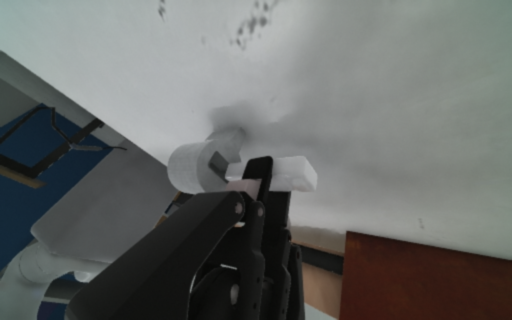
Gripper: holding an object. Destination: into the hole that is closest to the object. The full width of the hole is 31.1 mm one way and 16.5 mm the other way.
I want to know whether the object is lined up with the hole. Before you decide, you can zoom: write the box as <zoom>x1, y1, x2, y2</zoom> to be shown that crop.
<zoom>200, 90, 350, 240</zoom>
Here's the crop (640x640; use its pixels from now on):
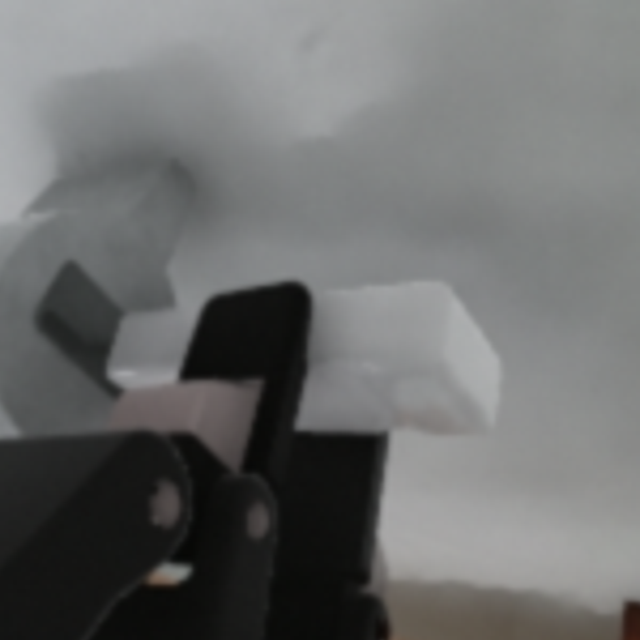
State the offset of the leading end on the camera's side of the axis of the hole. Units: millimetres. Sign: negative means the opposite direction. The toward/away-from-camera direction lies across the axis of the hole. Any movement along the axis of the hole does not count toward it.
-13.9
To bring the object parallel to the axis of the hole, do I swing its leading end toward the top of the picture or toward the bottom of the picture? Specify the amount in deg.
4° up
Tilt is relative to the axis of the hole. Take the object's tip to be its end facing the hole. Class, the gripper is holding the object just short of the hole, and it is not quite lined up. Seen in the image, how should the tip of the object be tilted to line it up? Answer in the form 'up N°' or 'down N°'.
up 4°
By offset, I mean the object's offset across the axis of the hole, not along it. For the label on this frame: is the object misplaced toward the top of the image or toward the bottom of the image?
Bottom
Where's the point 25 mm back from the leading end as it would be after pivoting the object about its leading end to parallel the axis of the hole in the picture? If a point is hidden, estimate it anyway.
(245, 377)
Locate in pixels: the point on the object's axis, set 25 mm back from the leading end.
(245, 369)
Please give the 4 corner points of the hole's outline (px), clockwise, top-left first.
(69, 255), (154, 345), (122, 407), (27, 320)
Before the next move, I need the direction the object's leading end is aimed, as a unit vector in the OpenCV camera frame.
[-0.81, 0.09, 0.59]
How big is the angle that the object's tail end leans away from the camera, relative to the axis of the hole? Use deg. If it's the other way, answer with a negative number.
0
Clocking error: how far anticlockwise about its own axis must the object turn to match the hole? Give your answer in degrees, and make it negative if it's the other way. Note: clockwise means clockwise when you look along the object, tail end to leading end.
-9
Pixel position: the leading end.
(153, 372)
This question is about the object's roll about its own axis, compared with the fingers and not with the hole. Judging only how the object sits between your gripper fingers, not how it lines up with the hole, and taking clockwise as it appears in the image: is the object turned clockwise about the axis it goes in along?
No
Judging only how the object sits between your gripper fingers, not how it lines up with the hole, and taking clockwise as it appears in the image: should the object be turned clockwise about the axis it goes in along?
Yes
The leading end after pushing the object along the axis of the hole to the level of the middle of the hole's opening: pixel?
(142, 372)
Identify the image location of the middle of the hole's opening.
(96, 334)
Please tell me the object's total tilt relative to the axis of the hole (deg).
4
